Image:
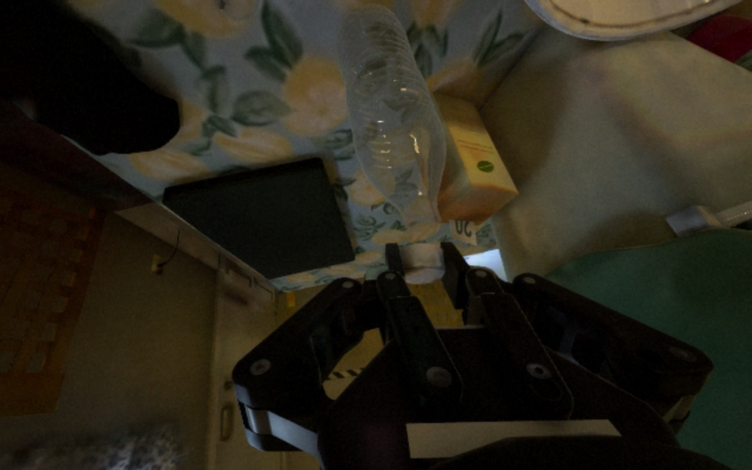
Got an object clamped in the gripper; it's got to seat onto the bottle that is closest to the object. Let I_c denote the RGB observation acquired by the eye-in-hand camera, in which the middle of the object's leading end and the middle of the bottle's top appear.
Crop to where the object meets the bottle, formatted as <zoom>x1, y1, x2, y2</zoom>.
<zoom>360, 180, 480, 300</zoom>
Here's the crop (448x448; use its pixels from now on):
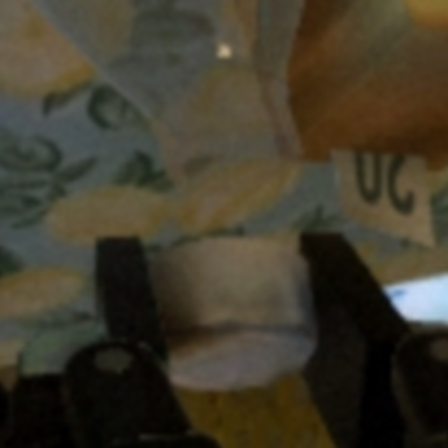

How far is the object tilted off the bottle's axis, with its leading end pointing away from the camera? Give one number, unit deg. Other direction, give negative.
5

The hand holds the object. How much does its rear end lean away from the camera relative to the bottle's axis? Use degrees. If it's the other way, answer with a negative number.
-5

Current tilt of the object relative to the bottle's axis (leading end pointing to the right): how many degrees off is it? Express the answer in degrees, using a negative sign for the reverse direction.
8

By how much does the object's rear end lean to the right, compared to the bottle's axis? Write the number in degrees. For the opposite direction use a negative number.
-8

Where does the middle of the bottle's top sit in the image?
(235, 164)

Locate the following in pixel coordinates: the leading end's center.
(218, 276)

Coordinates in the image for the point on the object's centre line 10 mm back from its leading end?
(225, 335)

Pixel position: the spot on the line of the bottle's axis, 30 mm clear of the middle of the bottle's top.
(285, 335)

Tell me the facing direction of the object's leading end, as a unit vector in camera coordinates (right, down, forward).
[-0.03, -0.87, 0.50]

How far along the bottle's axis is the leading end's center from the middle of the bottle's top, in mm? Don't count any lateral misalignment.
18 mm

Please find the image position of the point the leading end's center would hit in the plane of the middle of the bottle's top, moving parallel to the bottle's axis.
(191, 175)

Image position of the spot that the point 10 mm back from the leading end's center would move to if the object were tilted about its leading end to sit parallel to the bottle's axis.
(234, 335)

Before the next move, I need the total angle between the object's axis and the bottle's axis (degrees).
9 degrees
